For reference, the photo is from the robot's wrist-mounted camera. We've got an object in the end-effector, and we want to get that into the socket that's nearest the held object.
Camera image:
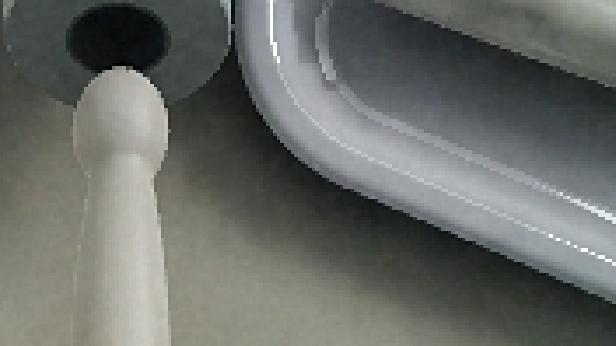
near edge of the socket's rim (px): (118, 6)
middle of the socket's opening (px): (118, 41)
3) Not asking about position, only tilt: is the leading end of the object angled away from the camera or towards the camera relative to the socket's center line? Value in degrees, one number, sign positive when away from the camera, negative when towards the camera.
1
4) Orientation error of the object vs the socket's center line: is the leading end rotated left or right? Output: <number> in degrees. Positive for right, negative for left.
0
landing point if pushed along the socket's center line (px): (120, 22)
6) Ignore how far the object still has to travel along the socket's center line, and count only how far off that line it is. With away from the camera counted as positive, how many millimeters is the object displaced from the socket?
-4.3 mm
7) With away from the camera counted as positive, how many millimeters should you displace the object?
4.3 mm
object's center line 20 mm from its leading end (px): (120, 191)
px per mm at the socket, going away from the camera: 4.5
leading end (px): (120, 77)
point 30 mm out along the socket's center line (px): (118, 208)
